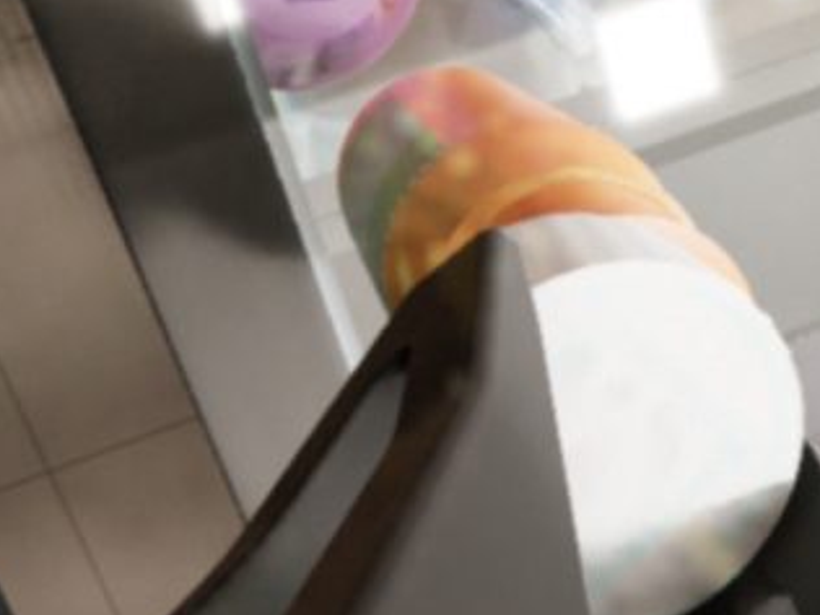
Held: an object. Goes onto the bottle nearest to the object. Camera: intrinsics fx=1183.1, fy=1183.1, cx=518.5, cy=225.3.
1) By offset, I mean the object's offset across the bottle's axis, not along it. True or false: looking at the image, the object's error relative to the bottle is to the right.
False
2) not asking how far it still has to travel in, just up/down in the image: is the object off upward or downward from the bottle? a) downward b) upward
b
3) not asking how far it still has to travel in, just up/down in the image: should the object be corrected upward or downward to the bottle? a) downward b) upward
a
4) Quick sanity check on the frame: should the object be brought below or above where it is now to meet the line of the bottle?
Below
